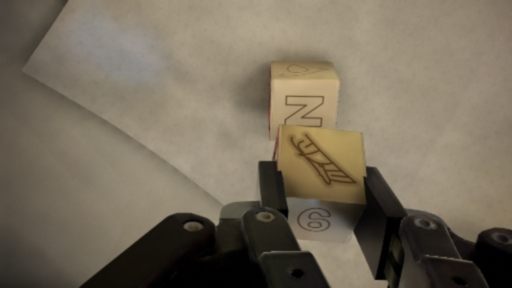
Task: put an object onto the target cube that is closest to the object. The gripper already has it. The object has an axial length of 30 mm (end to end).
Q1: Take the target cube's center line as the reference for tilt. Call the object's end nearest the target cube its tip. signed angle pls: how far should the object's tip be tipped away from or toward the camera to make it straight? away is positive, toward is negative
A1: +26°
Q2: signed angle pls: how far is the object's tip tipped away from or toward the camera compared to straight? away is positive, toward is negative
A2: -26°
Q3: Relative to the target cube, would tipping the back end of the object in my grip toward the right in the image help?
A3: Yes
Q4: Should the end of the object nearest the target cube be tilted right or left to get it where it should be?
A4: left
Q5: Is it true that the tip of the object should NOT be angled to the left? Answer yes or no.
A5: no
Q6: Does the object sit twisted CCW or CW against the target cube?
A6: It sits twisted 5° CW.
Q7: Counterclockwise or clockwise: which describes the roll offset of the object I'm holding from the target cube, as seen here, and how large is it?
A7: Clockwise, 5°.
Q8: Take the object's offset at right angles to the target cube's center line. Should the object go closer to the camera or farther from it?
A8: Closer
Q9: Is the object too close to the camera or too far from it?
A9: Too far
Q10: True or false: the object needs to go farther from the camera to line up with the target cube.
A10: False
